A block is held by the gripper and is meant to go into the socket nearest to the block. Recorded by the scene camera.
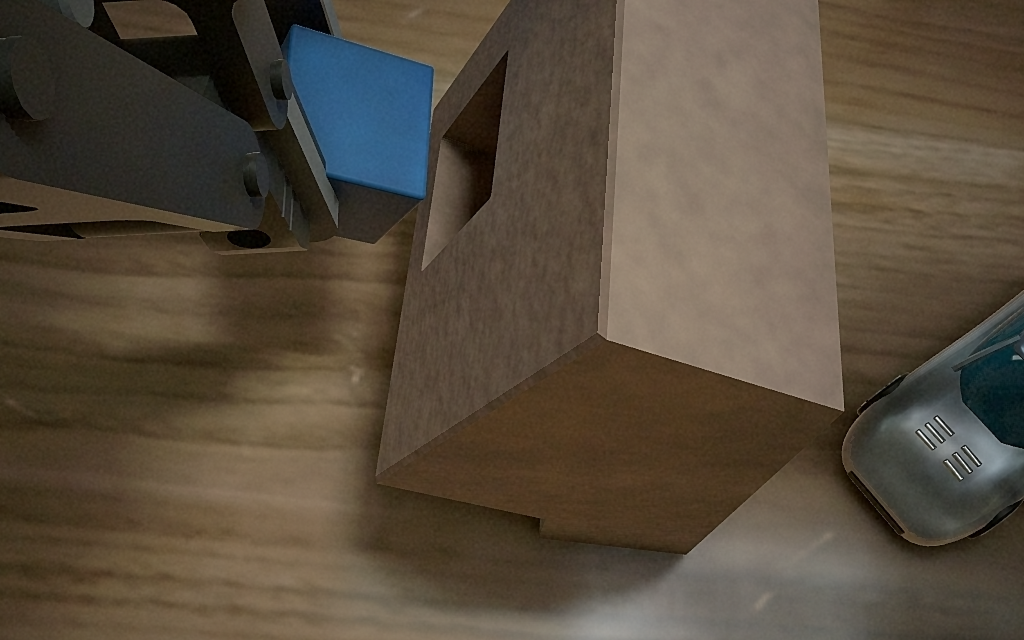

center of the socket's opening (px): (463, 164)
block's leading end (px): (404, 159)
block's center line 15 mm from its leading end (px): (323, 139)
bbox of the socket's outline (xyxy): [420, 48, 509, 272]
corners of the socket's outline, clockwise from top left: (509, 48), (491, 197), (420, 272), (441, 138)
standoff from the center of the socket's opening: 7.4 mm
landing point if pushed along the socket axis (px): (441, 172)
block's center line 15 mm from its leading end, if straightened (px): (324, 131)

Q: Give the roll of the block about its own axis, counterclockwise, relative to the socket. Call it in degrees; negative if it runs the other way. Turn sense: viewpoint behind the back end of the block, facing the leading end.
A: -6

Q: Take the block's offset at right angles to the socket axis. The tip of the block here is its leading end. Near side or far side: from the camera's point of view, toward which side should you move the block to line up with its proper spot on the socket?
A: Near side

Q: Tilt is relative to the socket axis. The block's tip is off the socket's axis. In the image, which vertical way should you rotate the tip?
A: Down

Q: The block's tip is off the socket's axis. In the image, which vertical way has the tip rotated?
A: Up

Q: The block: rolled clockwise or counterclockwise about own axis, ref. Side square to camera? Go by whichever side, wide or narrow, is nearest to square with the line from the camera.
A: counterclockwise

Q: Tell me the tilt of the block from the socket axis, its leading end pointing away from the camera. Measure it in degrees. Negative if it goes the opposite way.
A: 5

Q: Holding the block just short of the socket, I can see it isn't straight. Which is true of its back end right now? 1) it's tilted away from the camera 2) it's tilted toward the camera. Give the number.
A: 2
